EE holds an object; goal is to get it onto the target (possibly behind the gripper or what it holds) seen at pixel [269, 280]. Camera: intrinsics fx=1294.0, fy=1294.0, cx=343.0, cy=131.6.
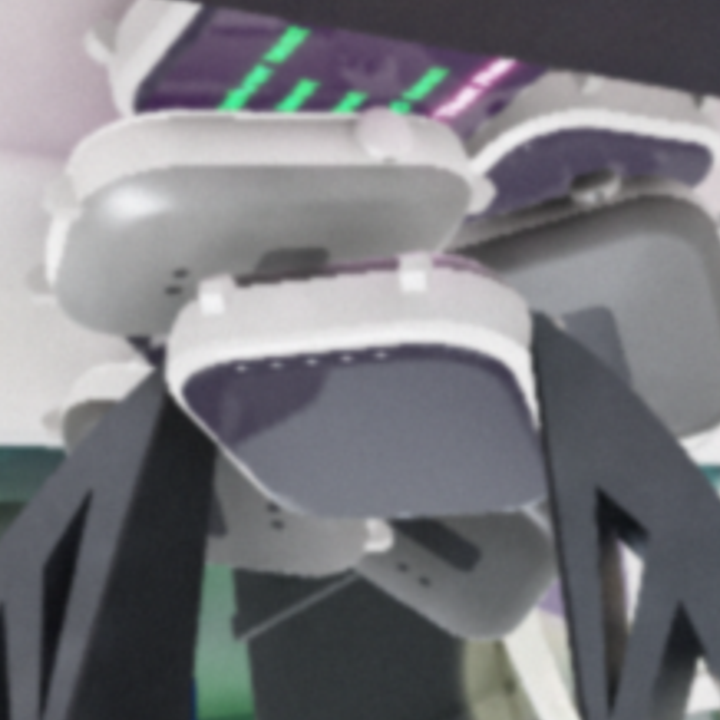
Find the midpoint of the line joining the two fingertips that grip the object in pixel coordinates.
(377, 374)
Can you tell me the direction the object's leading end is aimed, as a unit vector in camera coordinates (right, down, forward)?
[0.05, -0.81, 0.59]
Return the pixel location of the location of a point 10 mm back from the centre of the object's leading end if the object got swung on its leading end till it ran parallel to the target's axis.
(403, 433)
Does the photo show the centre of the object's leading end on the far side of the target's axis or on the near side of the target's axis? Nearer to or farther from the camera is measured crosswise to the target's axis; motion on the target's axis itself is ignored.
Far side
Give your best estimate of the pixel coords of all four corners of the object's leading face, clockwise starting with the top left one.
(171, 270), (493, 232), (564, 411), (301, 431)
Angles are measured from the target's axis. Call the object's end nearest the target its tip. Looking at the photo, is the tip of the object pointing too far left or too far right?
It's pointing too far right.
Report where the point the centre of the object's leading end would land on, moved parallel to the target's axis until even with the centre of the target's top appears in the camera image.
(366, 270)
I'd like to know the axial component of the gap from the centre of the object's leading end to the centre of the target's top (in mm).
9
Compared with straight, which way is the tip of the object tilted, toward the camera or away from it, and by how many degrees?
Away from the camera, 6°
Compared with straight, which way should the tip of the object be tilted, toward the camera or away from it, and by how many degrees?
Toward the camera, 6°
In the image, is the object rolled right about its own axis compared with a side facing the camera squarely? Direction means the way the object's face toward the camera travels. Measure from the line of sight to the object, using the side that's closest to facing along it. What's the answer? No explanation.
No
